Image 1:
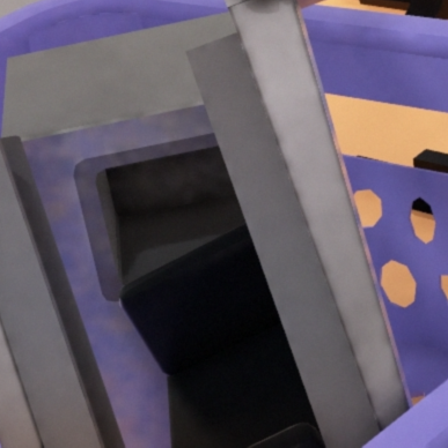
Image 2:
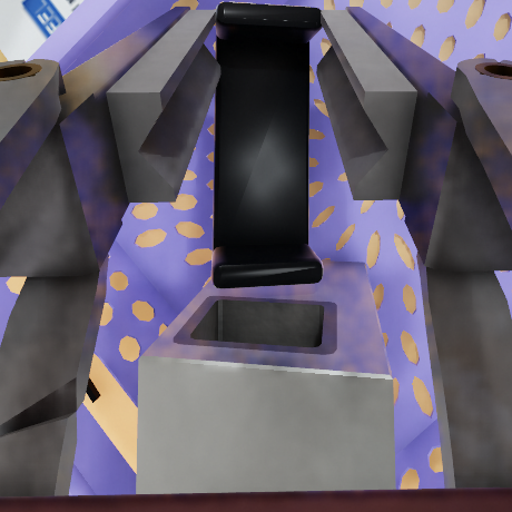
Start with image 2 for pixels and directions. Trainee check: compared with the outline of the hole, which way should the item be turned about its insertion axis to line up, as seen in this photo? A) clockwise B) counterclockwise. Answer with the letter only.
A
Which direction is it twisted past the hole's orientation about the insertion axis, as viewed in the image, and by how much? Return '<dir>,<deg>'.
counterclockwise,17
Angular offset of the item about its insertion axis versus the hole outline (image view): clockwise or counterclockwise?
counterclockwise
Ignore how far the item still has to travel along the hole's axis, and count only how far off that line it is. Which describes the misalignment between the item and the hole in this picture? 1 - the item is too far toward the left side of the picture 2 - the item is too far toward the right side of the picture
2
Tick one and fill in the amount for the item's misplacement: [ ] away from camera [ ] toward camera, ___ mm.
Away from camera, 13 mm
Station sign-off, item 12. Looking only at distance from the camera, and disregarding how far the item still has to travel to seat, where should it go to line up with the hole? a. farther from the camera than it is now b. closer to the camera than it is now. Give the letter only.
b
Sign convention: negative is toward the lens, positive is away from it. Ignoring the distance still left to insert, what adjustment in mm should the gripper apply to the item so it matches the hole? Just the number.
-13
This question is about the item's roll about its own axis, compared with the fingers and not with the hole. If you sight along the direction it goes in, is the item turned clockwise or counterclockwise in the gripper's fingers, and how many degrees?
Counterclockwise, 8 degrees
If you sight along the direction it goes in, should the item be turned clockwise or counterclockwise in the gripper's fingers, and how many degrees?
Clockwise, 8 degrees
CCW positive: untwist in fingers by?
-8°
